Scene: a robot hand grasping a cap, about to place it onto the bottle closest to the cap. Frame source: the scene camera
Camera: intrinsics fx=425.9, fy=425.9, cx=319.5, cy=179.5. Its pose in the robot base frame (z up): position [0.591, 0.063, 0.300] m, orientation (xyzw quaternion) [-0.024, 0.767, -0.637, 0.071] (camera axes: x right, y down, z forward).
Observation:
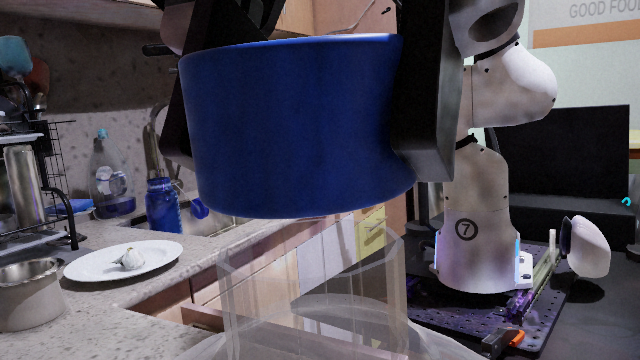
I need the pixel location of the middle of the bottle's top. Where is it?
(309, 244)
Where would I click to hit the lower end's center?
(309, 186)
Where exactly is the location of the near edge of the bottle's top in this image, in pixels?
(312, 282)
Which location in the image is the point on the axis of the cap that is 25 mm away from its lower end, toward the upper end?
(295, 54)
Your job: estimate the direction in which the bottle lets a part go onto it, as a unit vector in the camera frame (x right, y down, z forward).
[0.08, 0.98, 0.18]
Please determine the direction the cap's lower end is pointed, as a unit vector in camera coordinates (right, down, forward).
[0.09, 0.97, 0.23]
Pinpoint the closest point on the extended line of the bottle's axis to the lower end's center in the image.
(304, 188)
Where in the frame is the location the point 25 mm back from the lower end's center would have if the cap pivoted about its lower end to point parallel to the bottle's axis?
(298, 55)
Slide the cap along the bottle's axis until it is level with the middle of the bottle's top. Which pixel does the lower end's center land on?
(313, 240)
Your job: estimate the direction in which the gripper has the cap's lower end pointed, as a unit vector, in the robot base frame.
[-0.01, -0.06, -1.00]
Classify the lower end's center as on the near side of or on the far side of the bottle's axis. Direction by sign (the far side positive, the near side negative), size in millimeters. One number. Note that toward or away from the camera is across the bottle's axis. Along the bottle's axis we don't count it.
2
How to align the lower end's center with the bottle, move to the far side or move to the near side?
near side
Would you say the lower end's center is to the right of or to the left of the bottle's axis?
right
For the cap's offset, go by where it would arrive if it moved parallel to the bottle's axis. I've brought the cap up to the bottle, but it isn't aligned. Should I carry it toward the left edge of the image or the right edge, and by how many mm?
The left edge, 1 mm
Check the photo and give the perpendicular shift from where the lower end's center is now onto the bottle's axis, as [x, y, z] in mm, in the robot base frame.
[0.5, 2.4, 0.0]
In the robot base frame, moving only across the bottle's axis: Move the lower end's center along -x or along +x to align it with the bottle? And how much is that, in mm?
0 mm
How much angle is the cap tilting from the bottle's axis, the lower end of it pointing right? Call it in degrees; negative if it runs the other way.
1
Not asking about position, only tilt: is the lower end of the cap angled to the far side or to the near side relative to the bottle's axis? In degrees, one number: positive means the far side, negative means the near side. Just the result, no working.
3
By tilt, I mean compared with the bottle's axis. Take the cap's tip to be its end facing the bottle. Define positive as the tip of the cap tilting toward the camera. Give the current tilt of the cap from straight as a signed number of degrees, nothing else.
-3
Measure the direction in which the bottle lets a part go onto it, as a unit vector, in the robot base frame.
[0.00, 0.00, -1.00]
